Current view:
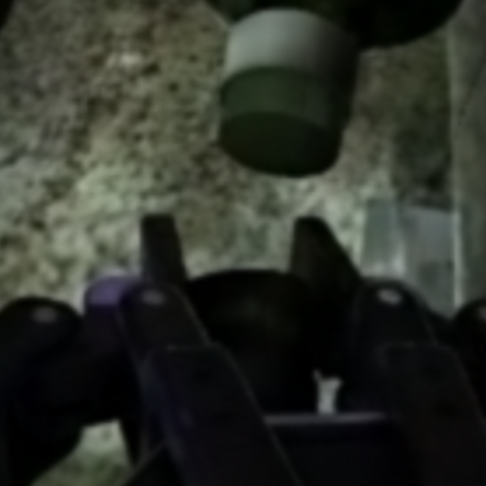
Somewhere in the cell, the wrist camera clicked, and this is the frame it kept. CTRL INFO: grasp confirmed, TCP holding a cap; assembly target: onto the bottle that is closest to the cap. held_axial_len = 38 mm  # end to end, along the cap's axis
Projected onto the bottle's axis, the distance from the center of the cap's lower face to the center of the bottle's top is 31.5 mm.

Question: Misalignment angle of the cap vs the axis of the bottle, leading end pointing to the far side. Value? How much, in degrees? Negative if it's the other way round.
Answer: +2
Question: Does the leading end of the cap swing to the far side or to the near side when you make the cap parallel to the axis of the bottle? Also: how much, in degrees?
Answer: Near side, 2 deg
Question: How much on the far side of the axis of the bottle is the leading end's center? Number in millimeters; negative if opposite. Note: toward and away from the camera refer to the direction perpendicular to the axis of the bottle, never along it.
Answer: +11.3
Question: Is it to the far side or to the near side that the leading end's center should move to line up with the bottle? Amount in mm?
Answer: Near side, 11.3 mm
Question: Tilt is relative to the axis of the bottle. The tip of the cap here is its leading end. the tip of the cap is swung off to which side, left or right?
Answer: left
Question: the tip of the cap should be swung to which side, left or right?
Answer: right
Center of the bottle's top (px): [278, 146]
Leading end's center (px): [240, 296]
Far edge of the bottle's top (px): [272, 176]
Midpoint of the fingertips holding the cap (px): [231, 250]
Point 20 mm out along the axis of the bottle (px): [263, 228]
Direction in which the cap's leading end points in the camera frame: [0.00, -0.93, 0.37]
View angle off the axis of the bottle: 59 deg
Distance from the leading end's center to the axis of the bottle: 11.5 mm
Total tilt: 14 deg
